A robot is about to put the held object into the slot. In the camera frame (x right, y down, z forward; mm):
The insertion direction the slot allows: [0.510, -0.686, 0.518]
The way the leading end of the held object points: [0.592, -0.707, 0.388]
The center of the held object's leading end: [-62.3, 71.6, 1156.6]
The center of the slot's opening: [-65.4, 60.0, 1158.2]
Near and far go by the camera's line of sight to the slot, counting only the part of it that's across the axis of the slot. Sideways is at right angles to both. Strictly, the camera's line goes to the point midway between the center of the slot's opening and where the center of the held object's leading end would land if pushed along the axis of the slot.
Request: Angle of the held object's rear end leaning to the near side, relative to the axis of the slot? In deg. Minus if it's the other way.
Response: -8
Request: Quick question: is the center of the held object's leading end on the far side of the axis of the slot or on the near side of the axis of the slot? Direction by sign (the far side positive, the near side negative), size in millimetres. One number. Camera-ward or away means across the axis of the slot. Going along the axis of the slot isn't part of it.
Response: 2.3
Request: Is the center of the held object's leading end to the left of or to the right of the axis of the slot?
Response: right
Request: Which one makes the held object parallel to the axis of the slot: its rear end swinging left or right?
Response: right
